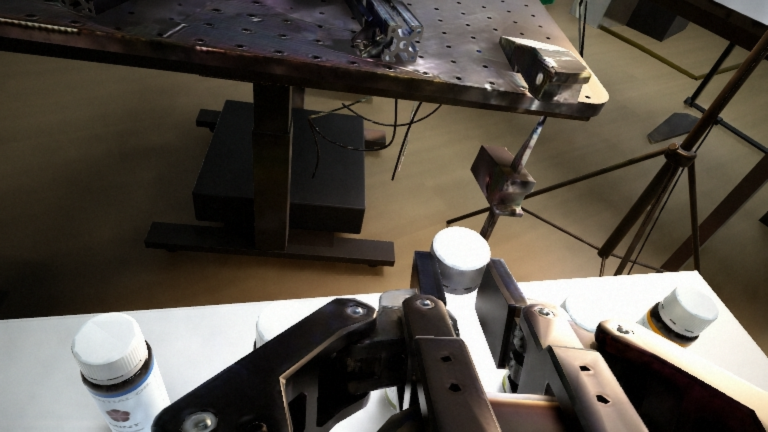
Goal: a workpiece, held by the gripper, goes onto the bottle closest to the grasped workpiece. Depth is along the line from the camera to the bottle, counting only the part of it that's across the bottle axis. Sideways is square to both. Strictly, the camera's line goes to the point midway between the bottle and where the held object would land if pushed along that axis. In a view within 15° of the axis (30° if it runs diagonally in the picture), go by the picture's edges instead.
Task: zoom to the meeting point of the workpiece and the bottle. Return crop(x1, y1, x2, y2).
crop(380, 230, 530, 380)
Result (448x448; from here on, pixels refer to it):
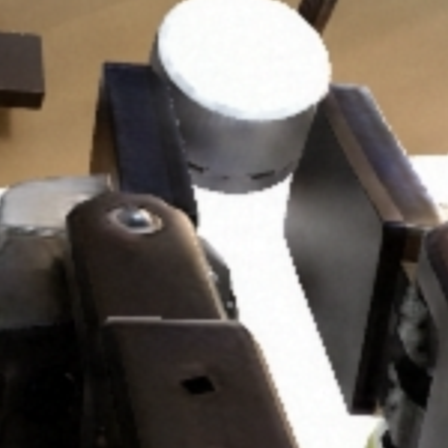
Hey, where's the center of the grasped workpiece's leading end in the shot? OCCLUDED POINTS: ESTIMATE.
(221, 124)
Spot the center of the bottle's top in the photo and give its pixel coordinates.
(177, 274)
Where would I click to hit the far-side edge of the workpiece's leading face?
(247, 67)
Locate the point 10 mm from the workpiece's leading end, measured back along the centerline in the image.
(237, 72)
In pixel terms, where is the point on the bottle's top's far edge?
(196, 233)
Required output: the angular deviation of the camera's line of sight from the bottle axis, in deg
36 degrees
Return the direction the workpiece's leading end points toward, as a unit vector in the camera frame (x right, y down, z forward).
[-0.09, 0.70, 0.71]
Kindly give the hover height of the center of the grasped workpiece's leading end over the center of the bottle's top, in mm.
34.8 mm
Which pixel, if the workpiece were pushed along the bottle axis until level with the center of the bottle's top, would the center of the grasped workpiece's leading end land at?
(153, 276)
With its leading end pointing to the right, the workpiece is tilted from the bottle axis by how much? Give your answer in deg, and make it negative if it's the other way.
4
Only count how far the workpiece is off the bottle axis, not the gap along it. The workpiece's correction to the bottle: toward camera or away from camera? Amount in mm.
Away from camera, 2.2 mm.
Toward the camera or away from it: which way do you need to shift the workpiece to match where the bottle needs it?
Away
